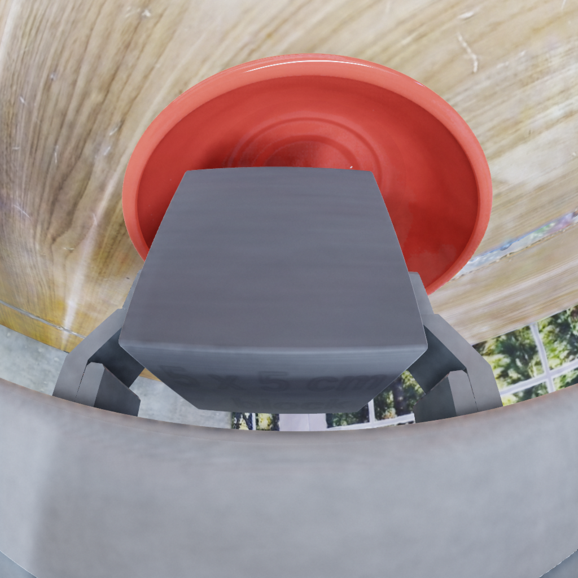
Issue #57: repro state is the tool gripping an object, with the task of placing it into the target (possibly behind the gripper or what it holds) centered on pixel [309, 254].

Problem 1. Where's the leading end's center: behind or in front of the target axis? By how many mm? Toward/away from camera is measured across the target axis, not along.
in front, 26.1 mm
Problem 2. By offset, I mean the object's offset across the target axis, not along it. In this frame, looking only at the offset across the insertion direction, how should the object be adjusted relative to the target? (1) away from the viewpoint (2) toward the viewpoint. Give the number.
1
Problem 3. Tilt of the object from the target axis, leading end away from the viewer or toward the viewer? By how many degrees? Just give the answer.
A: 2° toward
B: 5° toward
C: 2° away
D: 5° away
D
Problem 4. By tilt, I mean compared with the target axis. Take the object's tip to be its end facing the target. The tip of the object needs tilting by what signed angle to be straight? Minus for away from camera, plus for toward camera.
+5°
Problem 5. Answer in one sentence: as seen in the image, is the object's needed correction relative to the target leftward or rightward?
Its needed correction is rightward.
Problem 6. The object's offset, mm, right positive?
-11.6 mm
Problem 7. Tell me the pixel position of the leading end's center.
[279, 234]
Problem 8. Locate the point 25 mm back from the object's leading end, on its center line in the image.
[276, 295]
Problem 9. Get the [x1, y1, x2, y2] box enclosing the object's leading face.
[185, 169, 372, 282]
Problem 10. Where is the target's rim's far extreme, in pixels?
[304, 325]
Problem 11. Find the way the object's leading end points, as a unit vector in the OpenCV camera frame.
[0.00, -0.82, 0.58]
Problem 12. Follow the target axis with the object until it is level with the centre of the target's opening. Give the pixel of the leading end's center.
[280, 211]
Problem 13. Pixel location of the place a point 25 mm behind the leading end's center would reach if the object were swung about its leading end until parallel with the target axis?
[276, 299]
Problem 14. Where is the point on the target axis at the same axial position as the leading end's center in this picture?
[310, 276]
